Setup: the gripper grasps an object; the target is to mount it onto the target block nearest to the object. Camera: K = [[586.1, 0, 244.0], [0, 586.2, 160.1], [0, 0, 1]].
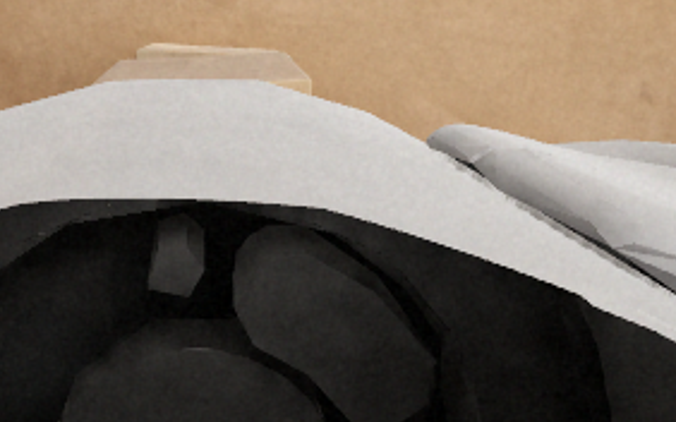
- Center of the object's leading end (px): (207, 139)
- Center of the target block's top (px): (210, 131)
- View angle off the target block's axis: 10 degrees
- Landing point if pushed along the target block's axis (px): (208, 134)

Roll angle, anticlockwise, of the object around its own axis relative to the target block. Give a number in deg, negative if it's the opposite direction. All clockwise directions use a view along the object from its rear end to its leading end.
+6

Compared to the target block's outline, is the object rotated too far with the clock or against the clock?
against

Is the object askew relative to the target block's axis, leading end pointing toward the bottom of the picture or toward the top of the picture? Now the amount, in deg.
4 degrees up

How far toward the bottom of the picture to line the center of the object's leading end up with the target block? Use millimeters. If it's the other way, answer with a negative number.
-1

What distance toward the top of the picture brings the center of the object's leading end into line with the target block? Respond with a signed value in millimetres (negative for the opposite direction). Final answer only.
+1
